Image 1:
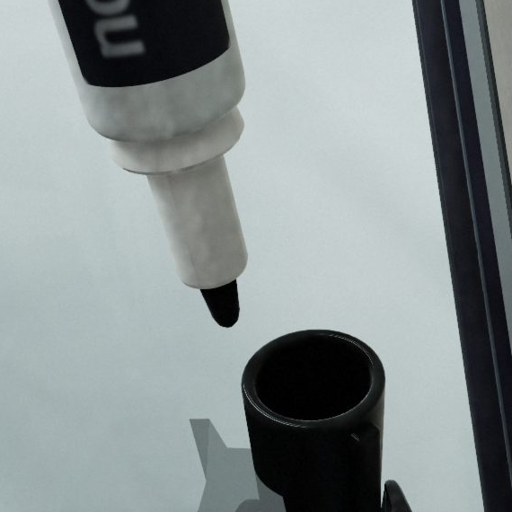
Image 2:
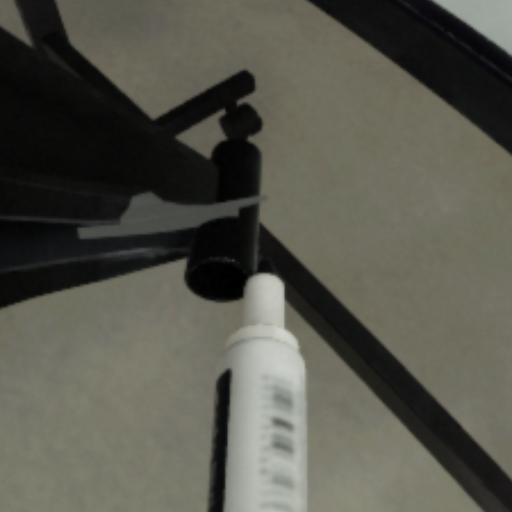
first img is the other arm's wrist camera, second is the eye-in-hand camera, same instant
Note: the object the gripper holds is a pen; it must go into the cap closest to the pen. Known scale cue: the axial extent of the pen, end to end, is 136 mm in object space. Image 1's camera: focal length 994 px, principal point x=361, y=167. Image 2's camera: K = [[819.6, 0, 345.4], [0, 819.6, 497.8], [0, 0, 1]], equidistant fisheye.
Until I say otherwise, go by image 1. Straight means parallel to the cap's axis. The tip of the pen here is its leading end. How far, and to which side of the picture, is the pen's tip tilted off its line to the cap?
8° to the right

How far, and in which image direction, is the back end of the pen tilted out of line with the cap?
8° to the left

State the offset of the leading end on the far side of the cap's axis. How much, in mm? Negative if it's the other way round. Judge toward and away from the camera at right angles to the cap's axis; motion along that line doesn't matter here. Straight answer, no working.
9

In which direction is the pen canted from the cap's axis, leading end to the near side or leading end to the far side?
Near side

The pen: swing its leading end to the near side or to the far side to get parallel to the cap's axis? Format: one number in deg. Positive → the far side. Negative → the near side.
2

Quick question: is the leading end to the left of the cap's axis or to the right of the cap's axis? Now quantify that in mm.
8 mm left

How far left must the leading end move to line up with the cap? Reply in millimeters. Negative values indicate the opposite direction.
-8

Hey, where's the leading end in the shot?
x=229, y=325

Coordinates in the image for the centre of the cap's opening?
x=313, y=374

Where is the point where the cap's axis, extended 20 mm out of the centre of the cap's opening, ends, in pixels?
x=304, y=206

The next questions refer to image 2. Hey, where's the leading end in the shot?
x=265, y=259

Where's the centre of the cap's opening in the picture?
x=219, y=281

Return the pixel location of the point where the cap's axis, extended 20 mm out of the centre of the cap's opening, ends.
x=209, y=365

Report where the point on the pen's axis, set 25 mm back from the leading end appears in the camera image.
x=261, y=358

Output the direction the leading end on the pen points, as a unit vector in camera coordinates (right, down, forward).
[-0.04, -0.86, 0.51]

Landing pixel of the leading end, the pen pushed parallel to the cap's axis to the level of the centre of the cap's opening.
x=265, y=258

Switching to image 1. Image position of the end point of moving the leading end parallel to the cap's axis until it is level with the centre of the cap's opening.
x=229, y=325

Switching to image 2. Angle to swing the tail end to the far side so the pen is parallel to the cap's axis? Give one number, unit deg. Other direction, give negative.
8

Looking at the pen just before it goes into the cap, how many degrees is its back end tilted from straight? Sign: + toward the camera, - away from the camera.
+8°

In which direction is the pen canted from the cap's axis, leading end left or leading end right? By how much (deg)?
1° left
